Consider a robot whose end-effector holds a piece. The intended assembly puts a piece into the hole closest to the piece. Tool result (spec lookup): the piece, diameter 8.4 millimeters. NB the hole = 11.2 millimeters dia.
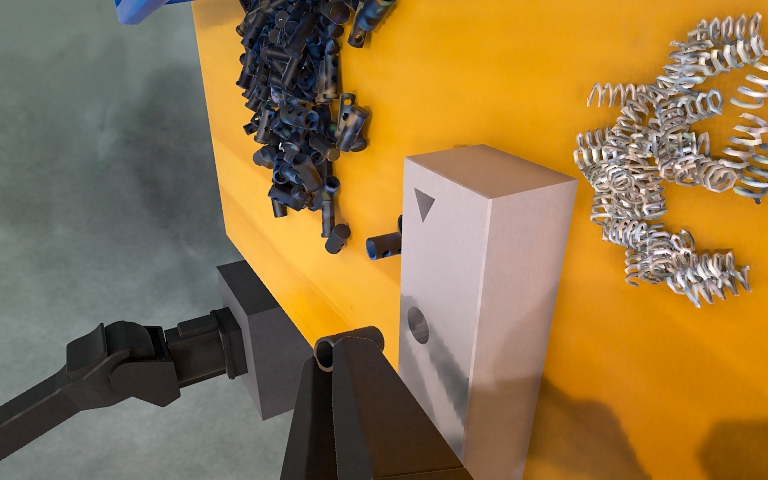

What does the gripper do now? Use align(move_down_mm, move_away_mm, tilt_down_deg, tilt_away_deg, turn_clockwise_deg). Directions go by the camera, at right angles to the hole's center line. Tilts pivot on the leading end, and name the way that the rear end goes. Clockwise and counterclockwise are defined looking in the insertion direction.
align(-0.1, 2.4, 2, 25, 0)
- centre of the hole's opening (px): (417, 325)
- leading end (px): (373, 340)
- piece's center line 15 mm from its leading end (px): (334, 351)
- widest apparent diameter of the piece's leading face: 32 px
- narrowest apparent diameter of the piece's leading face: 23 px
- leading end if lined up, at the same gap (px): (370, 341)
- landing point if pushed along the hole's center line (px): (421, 324)
